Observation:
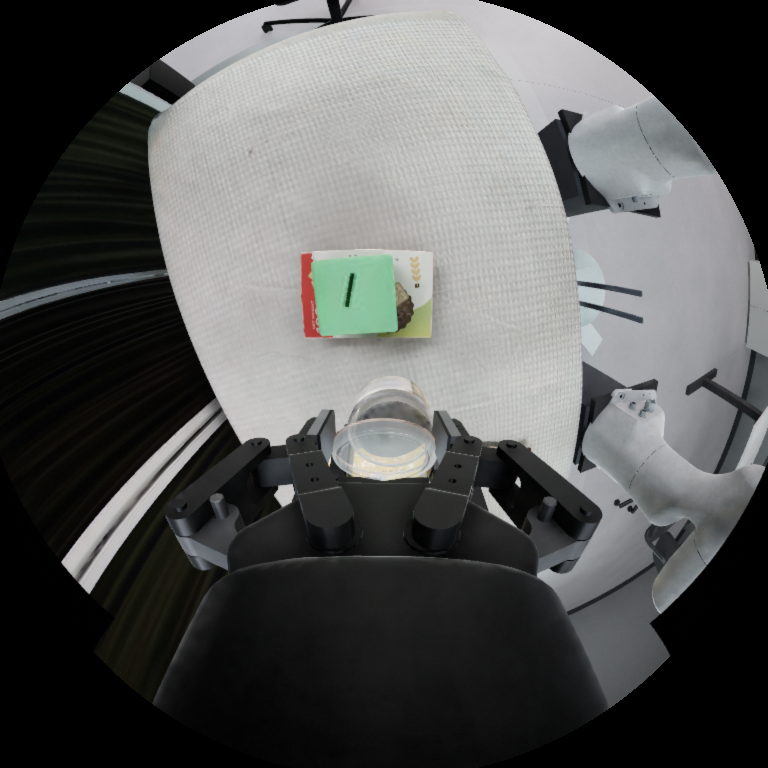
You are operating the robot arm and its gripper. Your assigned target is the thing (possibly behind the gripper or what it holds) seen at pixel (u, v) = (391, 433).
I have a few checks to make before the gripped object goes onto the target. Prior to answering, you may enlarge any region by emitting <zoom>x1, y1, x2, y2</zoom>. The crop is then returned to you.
<zoom>310, 360, 480, 530</zoom>
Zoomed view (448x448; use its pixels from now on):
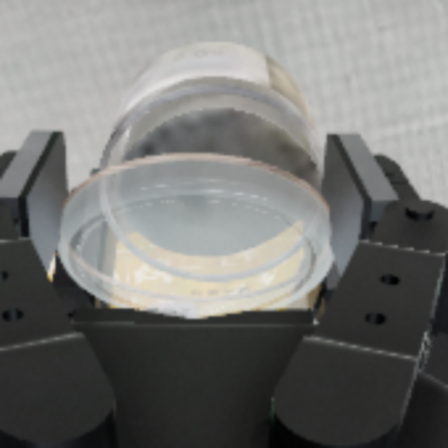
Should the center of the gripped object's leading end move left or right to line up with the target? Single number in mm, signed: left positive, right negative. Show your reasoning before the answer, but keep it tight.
Leading end at (196, 236), target at (214, 194)
Gap along the axis ≈ 18.3 mm
Pushed straight on, it lands at (197, 193)
Its miss has a component of 17.3 px left
Scale that way ≈ 4.0 px/mm
Offset = 17.3 / 4.0 = 4.3 mm
Answer: -4.3
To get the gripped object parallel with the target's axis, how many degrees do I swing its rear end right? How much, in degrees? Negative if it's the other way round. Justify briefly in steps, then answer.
Leading end at (196, 236)
10 mm back along its center line: (195, 275)
If it were straight, that would be at (196, 263)
The difference has a component of 0.6 px left
At about 4.58 px/mm, that's 0.6 / 4.58 = 0.1 mm
Its rear end leans asin(0.1 / 10) = 1° that way, so its leading end points right
Answer: 1
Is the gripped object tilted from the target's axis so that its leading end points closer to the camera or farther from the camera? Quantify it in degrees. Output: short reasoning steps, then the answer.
Leading end at (196, 236)
10 mm back along its center line: (195, 275)
If it were straight, that would be at (196, 263)
The difference has a component of 13.2 px farther from the camera
At about 3.51 px/mm, that's 13.2 / 3.51 = 3.8 mm
Its rear end leans asin(3.8 / 10) = 22° that way, so its leading end points closer to the camera
Answer: 22° closer
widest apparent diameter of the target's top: 235 px
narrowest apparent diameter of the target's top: 196 px
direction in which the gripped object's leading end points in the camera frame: [0.02, -0.70, 0.71]
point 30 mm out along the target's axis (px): (216, 269)
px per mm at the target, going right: 4.0
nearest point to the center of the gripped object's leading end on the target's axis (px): (215, 237)
